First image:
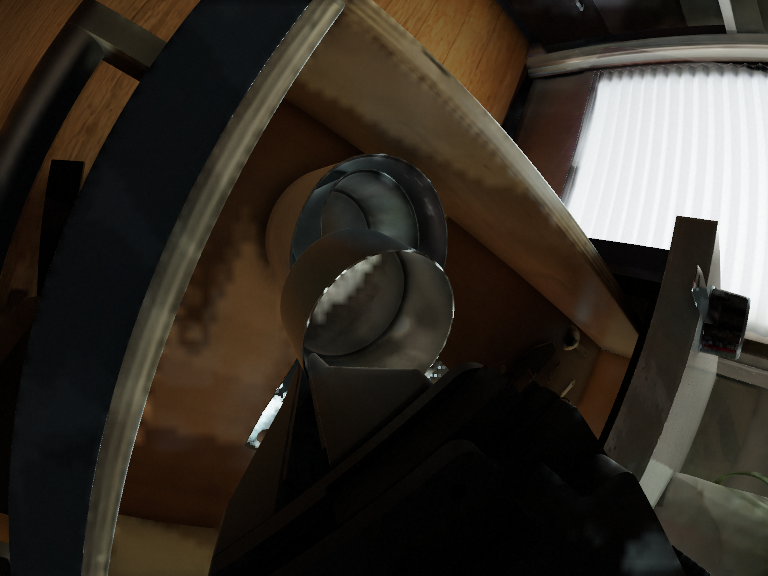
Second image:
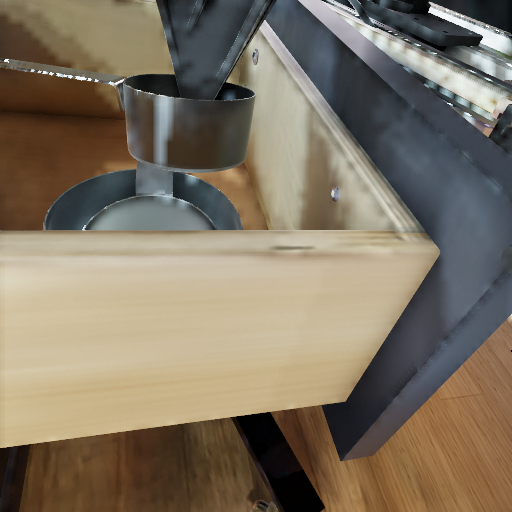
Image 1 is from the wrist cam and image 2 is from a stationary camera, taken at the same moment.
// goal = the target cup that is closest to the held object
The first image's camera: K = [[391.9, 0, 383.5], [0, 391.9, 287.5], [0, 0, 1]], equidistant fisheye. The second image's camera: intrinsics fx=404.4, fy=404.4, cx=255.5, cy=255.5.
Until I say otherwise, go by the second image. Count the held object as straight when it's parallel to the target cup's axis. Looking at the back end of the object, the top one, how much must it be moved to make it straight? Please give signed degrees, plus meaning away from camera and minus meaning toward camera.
-12°
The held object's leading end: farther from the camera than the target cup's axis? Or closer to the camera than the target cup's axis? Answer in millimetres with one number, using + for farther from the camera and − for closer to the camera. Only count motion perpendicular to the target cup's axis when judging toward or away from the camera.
26.3
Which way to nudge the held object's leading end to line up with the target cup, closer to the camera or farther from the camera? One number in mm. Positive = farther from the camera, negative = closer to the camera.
-26.3
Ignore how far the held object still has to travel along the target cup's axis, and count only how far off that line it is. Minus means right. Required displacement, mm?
14.2 mm
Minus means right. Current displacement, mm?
-14.2 mm
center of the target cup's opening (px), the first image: (376, 249)
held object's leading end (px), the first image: (347, 296)
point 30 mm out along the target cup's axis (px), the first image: (421, 257)
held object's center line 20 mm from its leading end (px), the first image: (372, 320)
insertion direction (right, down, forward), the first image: [-0.58, -0.19, 0.79]
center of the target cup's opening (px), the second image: (152, 222)
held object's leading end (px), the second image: (187, 154)
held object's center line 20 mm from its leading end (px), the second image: (189, 110)
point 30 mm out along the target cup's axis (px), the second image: (152, 162)
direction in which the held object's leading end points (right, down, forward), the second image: [-0.13, 0.85, 0.51]
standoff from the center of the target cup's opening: 19.8 mm
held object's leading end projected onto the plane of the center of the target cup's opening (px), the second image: (184, 190)
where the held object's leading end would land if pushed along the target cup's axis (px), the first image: (323, 286)
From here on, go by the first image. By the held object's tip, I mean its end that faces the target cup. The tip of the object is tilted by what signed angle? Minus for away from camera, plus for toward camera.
-2°
